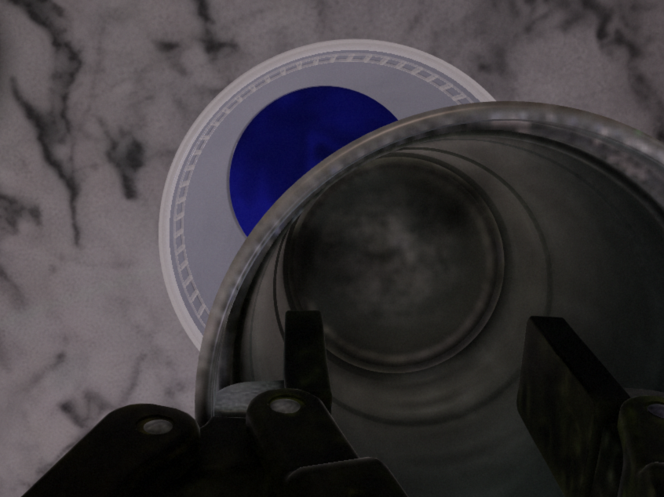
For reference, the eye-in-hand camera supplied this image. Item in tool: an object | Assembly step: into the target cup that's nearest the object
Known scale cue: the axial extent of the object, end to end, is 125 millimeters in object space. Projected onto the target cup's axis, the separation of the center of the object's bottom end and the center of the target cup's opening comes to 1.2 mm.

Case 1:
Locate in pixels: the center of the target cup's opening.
(354, 239)

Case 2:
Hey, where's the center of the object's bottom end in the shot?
(395, 264)

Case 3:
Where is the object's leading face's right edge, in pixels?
(504, 264)

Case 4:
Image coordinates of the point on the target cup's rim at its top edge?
(356, 47)

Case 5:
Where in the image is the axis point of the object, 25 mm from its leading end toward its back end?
(408, 283)

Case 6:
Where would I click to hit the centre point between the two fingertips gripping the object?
(417, 355)

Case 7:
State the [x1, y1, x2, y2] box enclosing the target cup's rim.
[169, 50, 536, 413]

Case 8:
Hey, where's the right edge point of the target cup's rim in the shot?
(538, 237)

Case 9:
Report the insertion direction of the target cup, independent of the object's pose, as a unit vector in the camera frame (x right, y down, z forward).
[-0.04, -0.21, 0.98]

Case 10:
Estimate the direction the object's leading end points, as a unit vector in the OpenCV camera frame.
[-0.03, -0.18, 0.98]

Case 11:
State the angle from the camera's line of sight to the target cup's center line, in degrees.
13 degrees

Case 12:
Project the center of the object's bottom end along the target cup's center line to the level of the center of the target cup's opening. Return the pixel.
(394, 263)

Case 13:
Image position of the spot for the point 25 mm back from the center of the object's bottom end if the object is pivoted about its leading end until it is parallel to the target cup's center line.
(409, 285)

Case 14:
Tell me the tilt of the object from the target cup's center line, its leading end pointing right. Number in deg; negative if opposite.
1

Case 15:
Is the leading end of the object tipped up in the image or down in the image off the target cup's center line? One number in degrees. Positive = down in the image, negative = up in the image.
1

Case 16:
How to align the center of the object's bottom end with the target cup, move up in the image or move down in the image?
up

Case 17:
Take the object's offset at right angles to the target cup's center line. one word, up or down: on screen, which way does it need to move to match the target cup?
up
